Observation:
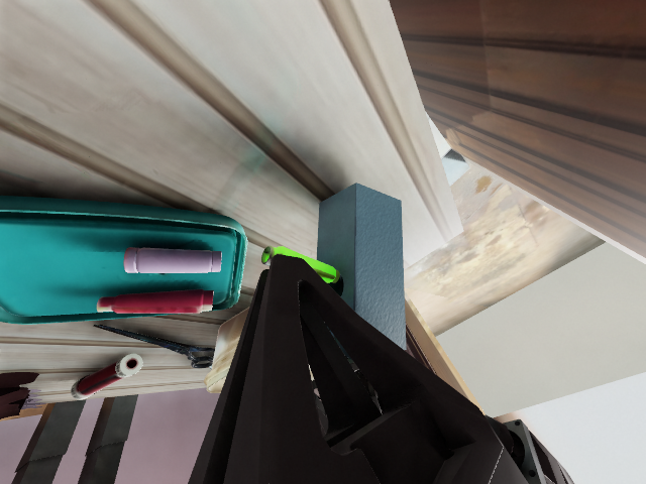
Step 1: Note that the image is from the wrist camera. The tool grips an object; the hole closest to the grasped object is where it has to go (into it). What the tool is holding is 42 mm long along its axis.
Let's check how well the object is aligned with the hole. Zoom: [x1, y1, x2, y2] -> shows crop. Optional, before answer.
[290, 210, 400, 320]
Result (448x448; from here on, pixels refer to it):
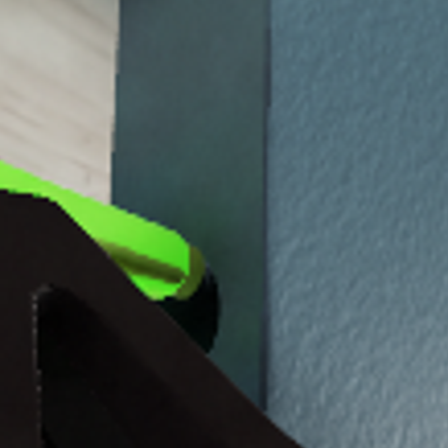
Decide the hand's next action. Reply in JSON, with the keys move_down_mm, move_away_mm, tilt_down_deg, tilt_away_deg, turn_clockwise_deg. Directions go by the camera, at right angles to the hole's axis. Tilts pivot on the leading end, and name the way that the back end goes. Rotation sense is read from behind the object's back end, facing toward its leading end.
{"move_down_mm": 4.8, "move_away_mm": 0.9, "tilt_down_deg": 10, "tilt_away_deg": 8, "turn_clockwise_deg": 0}
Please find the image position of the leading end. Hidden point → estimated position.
(185, 272)
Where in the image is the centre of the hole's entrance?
(185, 308)
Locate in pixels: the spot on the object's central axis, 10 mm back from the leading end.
(131, 254)
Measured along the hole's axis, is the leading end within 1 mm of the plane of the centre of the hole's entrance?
yes
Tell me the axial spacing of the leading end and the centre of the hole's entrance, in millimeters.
0.9
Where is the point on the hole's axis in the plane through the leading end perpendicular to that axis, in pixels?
(180, 308)
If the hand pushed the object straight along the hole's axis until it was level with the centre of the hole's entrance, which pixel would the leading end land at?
(191, 272)
